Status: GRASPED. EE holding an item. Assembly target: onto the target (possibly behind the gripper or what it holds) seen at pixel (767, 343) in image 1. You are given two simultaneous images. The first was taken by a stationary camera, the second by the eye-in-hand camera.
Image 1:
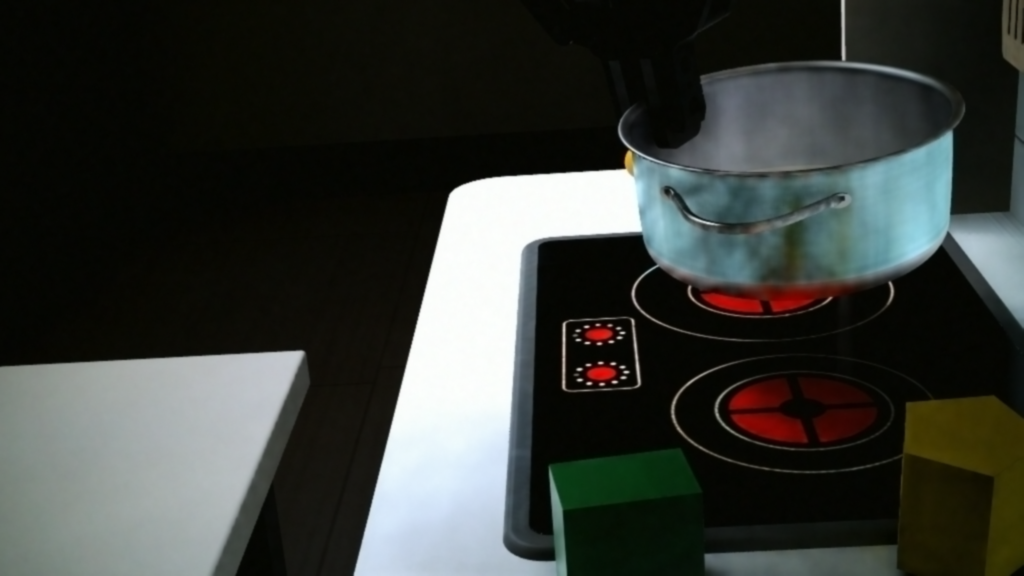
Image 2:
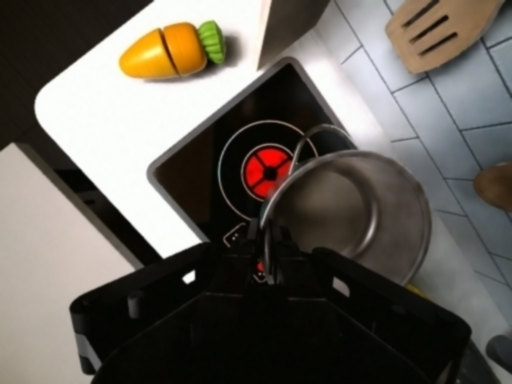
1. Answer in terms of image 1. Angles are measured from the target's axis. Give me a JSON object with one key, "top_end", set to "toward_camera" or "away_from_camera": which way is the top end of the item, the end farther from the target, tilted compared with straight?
{"top_end": "toward_camera"}
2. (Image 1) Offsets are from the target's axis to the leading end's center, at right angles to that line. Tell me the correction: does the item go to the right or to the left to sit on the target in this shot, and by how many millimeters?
To the left, 10.1 millimeters
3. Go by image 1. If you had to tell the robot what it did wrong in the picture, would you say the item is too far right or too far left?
I'd say it's too far right.
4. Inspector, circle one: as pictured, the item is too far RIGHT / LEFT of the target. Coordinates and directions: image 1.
Right
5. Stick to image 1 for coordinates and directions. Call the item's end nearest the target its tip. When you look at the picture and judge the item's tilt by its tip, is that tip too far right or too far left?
The tip is too far right.
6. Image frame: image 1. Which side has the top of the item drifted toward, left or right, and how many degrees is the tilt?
Left, 3°
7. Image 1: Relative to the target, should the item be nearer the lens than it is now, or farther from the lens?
Nearer
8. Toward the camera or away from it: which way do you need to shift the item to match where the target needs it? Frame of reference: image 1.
Toward
